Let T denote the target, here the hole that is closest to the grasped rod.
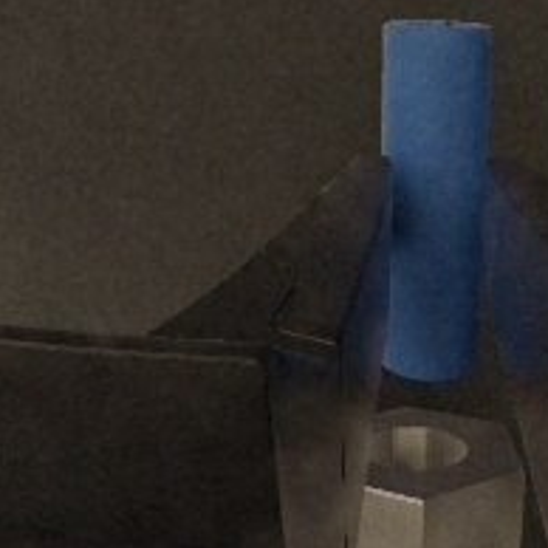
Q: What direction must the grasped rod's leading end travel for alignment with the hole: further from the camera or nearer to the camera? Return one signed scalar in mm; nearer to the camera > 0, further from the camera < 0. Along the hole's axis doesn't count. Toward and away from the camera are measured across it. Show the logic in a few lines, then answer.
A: Leading end at (429,363), hole at (414,447)
Gap along the axis ≈ 14.8 mm
Pushed straight in, it lands at (427,452)
Its miss has a component of 4.4 px nearer to the camera
Scale that way ≈ 2.63 px/mm
Offset = 4.4 / 2.63 = 1.7 mm
So: -1.7
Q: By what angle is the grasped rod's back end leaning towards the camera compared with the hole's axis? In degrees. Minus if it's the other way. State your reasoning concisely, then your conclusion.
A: If it were straight, the grasped rod would be seen about 71° from end-on
It's seen about 62° from end-on
Its back end leans 71 - 62 = 9° nearer to the camera, so its leading end points further from the camera
So: 9
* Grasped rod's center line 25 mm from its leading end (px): (434,205)
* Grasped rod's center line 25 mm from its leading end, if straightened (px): (432,199)
